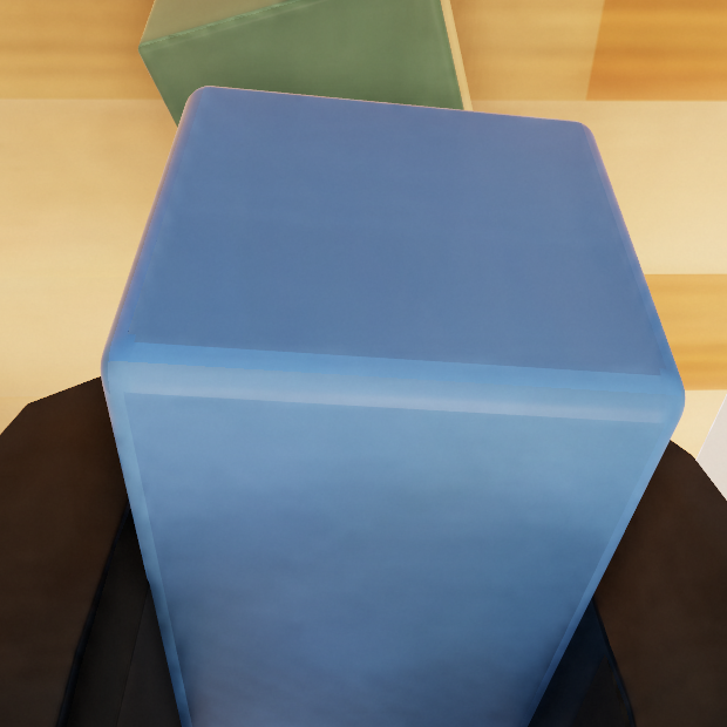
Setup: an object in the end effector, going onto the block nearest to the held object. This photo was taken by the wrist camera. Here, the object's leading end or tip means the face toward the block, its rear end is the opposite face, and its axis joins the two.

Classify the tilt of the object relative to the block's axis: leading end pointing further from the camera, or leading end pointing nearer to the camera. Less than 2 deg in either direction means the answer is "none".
Further
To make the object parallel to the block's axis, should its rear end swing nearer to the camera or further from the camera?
Further
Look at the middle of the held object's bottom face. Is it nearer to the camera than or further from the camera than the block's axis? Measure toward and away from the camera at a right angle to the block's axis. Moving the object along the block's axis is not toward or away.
Nearer
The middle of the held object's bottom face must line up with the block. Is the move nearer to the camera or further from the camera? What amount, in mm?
3 mm further
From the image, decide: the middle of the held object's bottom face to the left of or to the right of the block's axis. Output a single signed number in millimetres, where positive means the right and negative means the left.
0
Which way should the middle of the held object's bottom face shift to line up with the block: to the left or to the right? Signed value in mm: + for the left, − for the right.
0
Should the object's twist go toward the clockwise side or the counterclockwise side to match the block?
counterclockwise
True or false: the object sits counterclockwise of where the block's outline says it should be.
False.
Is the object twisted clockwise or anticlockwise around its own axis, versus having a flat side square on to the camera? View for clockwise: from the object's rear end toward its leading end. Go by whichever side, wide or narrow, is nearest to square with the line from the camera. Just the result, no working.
Clockwise
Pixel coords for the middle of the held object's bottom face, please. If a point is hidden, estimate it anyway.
(367, 406)
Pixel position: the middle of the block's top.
(369, 256)
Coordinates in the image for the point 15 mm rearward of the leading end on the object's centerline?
(366, 530)
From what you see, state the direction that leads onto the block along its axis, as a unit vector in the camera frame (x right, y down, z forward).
[-0.03, -0.78, 0.63]
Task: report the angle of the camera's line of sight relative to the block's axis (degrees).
37.7
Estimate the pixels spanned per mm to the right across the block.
8.4
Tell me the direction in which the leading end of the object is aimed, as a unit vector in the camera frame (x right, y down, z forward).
[-0.03, -0.72, 0.69]
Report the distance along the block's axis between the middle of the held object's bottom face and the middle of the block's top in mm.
27 mm
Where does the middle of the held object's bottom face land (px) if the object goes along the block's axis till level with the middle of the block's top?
(368, 234)
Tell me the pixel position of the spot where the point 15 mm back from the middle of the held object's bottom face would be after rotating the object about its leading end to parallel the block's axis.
(366, 538)
